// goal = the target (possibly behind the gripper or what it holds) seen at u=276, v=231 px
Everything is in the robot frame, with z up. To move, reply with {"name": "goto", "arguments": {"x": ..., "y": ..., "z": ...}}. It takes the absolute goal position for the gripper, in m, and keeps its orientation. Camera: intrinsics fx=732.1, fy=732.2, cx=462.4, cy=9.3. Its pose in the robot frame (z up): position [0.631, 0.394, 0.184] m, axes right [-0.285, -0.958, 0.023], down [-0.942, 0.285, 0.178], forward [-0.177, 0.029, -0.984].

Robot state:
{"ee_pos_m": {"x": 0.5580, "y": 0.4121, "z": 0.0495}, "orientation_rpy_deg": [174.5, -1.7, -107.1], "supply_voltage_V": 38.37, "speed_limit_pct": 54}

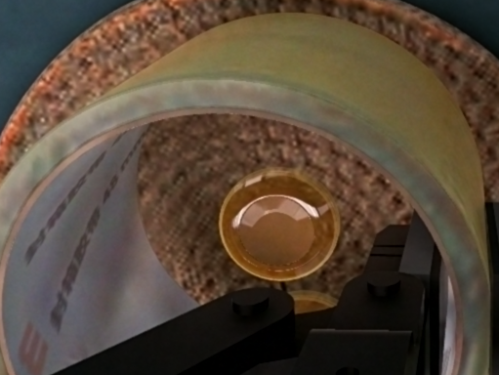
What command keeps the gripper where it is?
{"name": "goto", "arguments": {"x": 0.5580, "y": 0.4121, "z": 0.0495}}

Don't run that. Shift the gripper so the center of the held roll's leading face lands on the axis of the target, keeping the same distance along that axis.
{"name": "goto", "arguments": {"x": 0.5485, "y": 0.4219, "z": 0.0495}}
